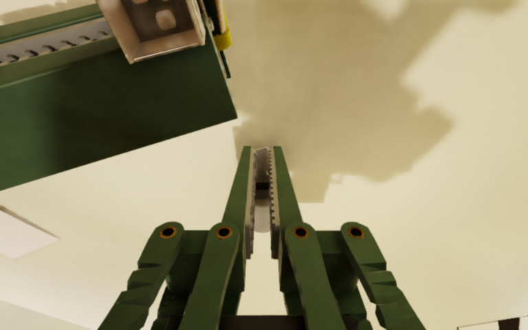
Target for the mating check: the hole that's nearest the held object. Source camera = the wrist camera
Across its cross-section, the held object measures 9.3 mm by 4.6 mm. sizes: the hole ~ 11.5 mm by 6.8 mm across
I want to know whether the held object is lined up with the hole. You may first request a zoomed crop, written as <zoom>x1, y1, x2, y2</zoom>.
<zoom>200, 120, 300, 220</zoom>
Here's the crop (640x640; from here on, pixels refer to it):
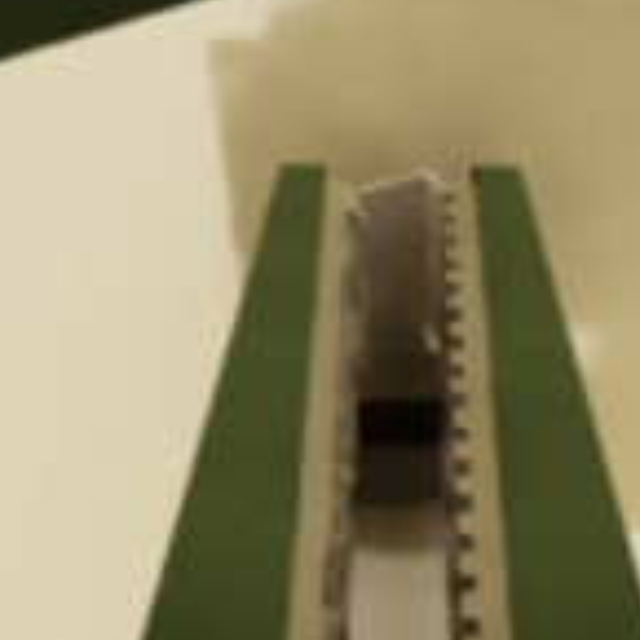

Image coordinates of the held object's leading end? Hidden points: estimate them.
(395, 344)

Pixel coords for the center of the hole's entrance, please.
(392, 423)

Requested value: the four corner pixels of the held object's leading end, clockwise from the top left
(346, 342), (427, 320), (445, 346), (363, 369)

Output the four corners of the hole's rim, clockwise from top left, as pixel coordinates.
(337, 400), (448, 398), (449, 446), (335, 448)

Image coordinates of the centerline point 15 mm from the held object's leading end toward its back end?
(396, 231)

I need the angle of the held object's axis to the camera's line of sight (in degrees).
49 degrees

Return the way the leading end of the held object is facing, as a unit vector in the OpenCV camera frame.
[-0.01, 0.77, 0.63]

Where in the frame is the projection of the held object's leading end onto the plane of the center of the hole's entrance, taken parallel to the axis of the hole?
(397, 367)

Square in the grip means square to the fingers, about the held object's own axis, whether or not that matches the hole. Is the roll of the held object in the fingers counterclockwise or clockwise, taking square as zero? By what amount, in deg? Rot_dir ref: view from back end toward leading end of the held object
Counterclockwise, 23 degrees

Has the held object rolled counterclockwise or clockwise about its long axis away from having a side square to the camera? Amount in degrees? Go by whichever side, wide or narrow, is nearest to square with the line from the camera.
Counterclockwise, 23 degrees

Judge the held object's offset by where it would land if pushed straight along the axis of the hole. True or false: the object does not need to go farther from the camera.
True

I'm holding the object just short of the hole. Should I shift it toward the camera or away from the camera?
I should shift it toward the camera.

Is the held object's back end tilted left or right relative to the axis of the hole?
Right

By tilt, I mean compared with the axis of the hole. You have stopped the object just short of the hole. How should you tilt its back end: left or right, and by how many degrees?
Left, 2°

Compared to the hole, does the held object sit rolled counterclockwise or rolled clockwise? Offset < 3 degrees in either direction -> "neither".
Counterclockwise

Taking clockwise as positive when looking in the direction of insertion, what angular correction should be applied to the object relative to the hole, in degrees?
24°

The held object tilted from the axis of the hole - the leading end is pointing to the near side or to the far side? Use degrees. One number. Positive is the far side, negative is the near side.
-1
